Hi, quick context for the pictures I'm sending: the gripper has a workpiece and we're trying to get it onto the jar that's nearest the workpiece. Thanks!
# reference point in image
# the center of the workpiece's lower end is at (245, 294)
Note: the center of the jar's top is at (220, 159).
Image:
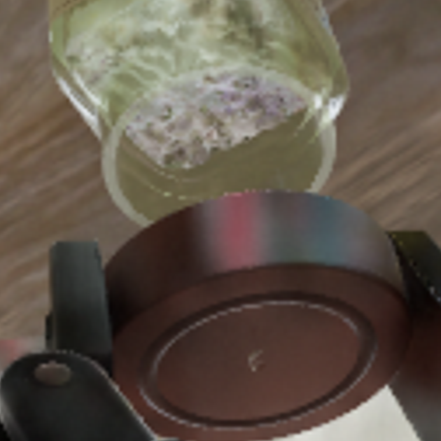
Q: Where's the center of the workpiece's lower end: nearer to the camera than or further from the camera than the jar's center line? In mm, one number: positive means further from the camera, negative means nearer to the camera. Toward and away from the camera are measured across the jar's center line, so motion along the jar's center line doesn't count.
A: -0.1
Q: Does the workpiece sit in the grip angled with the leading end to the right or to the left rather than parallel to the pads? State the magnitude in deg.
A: 0°
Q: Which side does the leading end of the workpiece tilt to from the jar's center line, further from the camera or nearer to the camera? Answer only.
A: nearer
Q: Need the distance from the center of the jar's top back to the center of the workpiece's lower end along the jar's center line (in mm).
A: 29.4
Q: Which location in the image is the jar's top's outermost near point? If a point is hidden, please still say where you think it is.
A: (202, 67)
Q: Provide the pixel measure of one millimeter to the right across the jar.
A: 6.1
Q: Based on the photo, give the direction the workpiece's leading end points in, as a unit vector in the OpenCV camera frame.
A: [-0.03, -0.68, 0.73]
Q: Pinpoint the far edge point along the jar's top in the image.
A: (236, 239)
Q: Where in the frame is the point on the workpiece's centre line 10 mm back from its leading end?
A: (255, 351)
